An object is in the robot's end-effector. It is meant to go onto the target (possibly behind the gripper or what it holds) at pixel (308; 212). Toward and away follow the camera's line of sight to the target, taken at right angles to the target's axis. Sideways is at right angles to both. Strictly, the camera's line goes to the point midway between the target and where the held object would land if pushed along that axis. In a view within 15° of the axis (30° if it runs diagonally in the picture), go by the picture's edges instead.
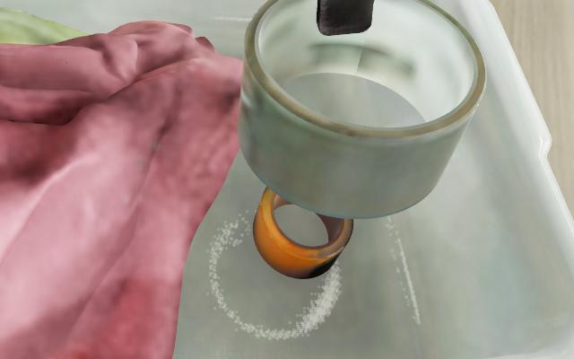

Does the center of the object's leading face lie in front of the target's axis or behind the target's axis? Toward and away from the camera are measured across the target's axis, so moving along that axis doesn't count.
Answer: behind
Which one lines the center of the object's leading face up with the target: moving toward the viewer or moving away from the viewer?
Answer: toward
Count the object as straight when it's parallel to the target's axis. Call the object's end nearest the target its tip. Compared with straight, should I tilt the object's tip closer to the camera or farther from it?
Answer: Farther from the camera.
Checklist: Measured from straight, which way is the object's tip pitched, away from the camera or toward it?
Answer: The tip is pitched 2.9° toward the camera.
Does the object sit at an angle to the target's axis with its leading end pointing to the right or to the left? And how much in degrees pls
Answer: right, 7.2°
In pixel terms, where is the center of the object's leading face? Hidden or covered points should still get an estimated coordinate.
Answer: (343, 135)
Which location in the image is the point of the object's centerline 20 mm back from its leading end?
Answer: (352, 100)
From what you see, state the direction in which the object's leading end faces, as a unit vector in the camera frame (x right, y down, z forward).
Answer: [-0.11, 0.61, 0.79]
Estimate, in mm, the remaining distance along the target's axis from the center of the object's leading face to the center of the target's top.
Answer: 46.3 mm
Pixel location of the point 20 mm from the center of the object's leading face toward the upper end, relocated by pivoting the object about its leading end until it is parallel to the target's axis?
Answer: (357, 104)
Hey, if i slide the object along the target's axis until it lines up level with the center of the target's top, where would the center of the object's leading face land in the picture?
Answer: (315, 191)
